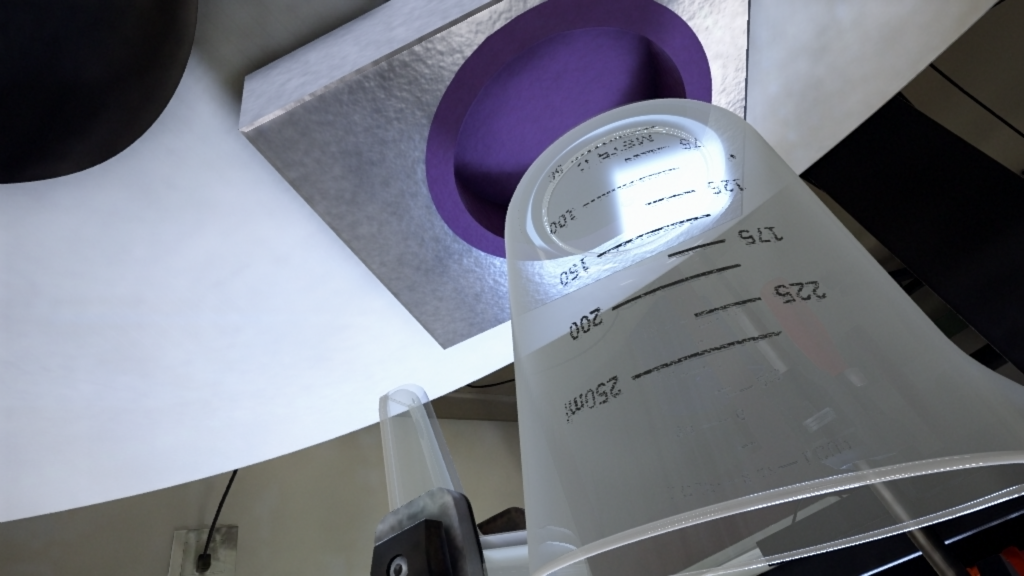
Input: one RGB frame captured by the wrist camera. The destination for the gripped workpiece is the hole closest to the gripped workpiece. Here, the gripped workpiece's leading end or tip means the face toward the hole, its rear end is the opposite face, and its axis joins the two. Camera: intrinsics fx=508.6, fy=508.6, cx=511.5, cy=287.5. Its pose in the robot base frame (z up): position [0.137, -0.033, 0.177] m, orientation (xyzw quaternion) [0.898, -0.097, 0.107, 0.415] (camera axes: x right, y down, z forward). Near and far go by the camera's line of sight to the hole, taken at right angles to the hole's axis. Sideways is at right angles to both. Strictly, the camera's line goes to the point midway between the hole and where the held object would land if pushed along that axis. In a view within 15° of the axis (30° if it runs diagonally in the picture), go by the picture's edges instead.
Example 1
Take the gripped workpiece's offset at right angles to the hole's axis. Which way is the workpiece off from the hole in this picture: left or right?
right
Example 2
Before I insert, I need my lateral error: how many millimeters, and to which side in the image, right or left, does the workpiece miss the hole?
5.7 mm, right
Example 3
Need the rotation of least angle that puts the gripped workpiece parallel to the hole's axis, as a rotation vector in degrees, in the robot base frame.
[-4, 8, 0]
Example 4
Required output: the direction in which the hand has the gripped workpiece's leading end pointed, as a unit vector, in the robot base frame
[0.13, 0.07, -0.99]
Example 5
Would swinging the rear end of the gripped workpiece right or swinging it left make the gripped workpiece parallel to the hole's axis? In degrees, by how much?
8.6° right
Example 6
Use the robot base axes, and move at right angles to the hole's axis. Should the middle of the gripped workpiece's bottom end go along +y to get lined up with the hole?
No
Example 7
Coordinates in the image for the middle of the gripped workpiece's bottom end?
[626, 198]
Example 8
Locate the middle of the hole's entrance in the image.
[572, 154]
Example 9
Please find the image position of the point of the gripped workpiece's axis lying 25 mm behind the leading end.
[655, 270]
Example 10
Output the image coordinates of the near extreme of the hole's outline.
[508, 59]
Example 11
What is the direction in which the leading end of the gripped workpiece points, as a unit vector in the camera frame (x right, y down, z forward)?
[-0.15, -0.79, 0.59]
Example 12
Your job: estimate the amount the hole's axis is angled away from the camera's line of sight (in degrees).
40.6
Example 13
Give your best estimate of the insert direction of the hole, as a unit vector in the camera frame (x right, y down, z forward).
[-0.27, -0.73, 0.63]
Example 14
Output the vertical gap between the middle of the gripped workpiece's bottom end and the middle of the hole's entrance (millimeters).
26.4
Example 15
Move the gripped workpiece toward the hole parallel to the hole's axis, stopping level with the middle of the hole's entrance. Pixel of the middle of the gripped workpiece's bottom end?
[589, 144]
